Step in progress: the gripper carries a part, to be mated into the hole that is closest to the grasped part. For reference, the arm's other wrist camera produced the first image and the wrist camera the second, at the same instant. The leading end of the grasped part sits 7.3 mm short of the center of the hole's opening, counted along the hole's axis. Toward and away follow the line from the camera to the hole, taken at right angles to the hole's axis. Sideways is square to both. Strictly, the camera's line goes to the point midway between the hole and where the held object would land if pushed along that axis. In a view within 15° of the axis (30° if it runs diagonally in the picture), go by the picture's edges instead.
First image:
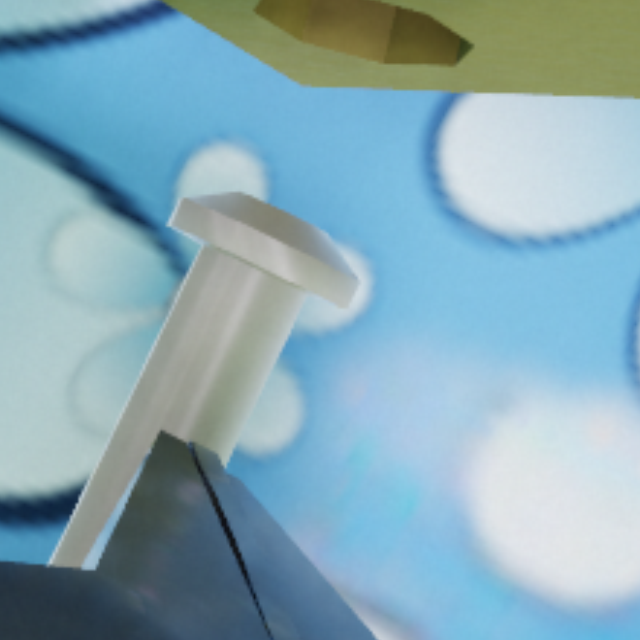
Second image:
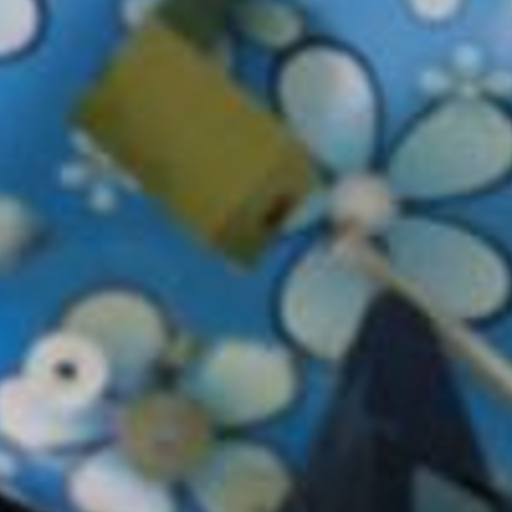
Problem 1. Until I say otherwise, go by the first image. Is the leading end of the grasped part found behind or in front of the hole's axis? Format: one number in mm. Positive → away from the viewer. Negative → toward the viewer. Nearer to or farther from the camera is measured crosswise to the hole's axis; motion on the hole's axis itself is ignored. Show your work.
The first image: leading end at (281, 212), hole at (362, 28)
The second image: leading end at (332, 231), hole at (282, 204)
Let g be the gap along the axis, d the offset away from the first image's camera, and s the offset to the right in the first image
s ≈ -1.4 mm
In the first image it looks 7.9 mm out along the axis: 0.96 g + 0.28 d = 7.9
In the second image it looks -1.7 mm across the axis (down is positive): -0.77 d - 0.64 s = -1.7
Solving: g = 7.2 mm, d = 3.4 mm
So: +3.4

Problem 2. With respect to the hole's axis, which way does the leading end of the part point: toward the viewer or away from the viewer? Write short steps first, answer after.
If it were straight, the part would be seen about 77° from end-on
It's seen about 88° from end-on
Its rear end leans 88 - 77 = 11° away from the viewer, so its leading end points toward the viewer
So: Toward

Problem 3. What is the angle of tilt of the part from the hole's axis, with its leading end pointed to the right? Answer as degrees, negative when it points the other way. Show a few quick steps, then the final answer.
Leading end at (281, 212)
10 mm back along its center line: (174, 436)
If it were straight, that would be at (224, 452)
The difference has a component of 52.9 px to the left
At about 25.27 px/mm, that's 52.9 / 25.27 = 2.1 mm
Its rear end leans asin(2.1 / 10) = 12° that way, so its leading end points to the right
So: +12
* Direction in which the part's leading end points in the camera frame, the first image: [0.44, -0.90, 0.03]
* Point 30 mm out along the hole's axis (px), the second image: (449, 348)
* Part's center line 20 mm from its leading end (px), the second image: (441, 325)
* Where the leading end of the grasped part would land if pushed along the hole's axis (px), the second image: (295, 199)
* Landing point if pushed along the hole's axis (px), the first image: (322, 43)
